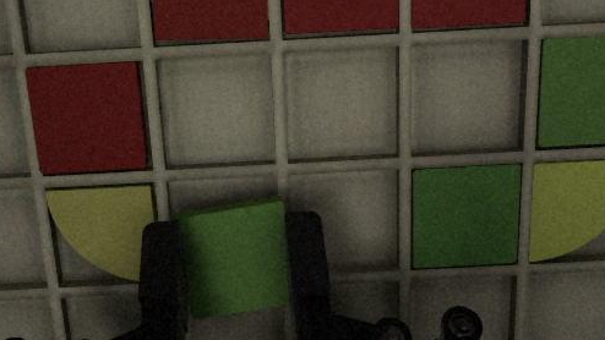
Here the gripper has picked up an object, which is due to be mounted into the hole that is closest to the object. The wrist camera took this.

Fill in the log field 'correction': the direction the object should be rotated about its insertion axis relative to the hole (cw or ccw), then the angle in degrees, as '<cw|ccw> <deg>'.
cw 7

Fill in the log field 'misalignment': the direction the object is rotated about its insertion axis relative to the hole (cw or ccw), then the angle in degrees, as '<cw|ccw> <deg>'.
ccw 7

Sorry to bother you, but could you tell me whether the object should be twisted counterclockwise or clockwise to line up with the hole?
Clockwise

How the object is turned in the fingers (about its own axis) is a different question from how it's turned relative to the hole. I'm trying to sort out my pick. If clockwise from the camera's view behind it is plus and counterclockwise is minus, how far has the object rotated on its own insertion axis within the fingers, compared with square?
-6°

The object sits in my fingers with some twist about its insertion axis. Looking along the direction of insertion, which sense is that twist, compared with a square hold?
Counterclockwise

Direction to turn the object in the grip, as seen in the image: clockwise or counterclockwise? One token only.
clockwise

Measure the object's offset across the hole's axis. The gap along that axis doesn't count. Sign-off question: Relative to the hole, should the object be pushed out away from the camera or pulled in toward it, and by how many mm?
In toward the camera, 2.9 mm

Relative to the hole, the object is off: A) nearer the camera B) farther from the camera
B

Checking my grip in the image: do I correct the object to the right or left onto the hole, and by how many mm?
Left, 3.1 mm
